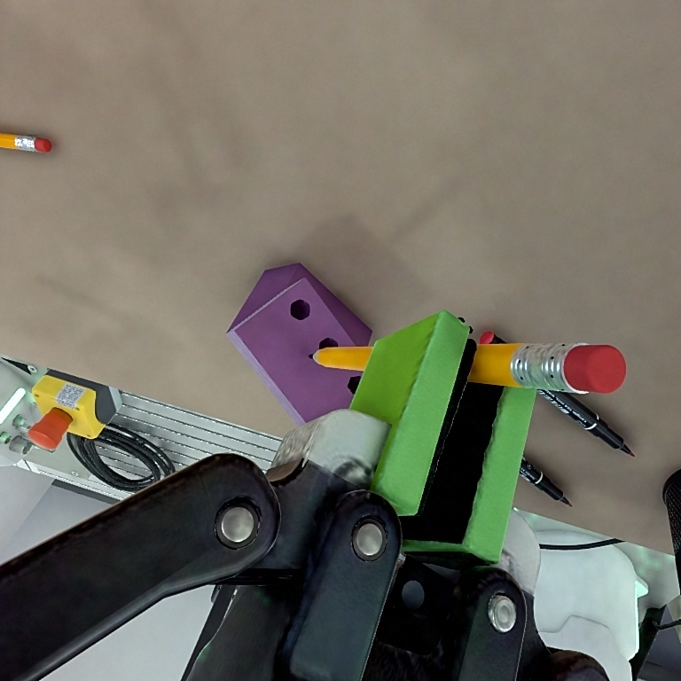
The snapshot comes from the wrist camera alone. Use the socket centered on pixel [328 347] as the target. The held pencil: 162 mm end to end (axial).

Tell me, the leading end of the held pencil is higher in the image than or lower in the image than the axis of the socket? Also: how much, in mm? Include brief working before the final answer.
Leading end at [309, 356], socket at [328, 347]
Gap along the axis ≈ 0.1 mm
Pushed straight in, it lands at [309, 356]
Its miss has a component of 8.4 px toward the bottom of the picture
Scale that way ≈ 2.32 px/mm
Offset = 8.4 / 2.32 = 3.6 mm
Final answer: 3.6 mm lower

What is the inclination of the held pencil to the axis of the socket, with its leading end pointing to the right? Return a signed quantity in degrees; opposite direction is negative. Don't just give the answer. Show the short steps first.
Leading end at [309, 356]
50 mm back along its center line: [346, 358]
If it were straight, that would be at [343, 358]
The difference has a component of 3.2 px to the right
At about 2.84 px/mm, that's 3.2 / 2.84 = 1.1 mm
Its tail end leans asin(1.1 / 50) = 1° that way, so its leading end points to the left
Final answer: -1

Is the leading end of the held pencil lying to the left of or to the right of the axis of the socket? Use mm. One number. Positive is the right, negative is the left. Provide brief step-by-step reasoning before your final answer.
Leading end at [309, 356], socket at [328, 347]
Gap along the axis ≈ 0.1 mm
Pushed straight in, it lands at [309, 356]
Its miss has a component of 18.9 px to the left
Scale that way ≈ 2.26 px/mm
Offset = 18.9 / 2.26 = 8.4 mm
Final answer: -8.4
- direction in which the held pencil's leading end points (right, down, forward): [-0.30, 0.02, 0.95]
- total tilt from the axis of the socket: 1 deg
